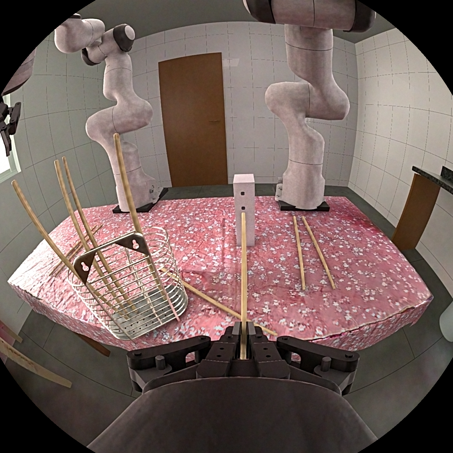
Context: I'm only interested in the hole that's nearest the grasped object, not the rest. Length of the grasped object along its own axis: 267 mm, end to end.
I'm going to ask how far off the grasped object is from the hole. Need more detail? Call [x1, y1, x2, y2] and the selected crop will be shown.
[190, 160, 290, 260]
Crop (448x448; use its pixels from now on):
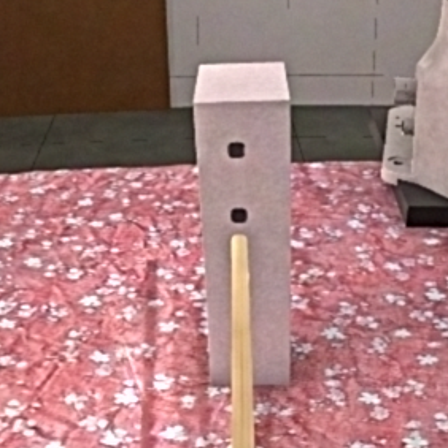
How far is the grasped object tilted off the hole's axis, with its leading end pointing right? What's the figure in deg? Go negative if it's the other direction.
-1.1
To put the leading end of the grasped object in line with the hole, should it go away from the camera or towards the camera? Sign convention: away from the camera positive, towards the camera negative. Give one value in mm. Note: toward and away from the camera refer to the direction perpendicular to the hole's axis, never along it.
-4.3
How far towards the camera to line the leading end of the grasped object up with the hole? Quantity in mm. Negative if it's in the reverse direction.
4.3
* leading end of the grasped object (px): [239, 239]
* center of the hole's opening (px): [239, 215]
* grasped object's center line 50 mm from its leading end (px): [240, 300]
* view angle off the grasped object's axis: 28.3 deg
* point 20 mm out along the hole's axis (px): [238, 236]
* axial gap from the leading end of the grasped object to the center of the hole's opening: 14.5 mm
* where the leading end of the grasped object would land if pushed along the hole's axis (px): [239, 224]
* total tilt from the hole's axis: 1.1 deg
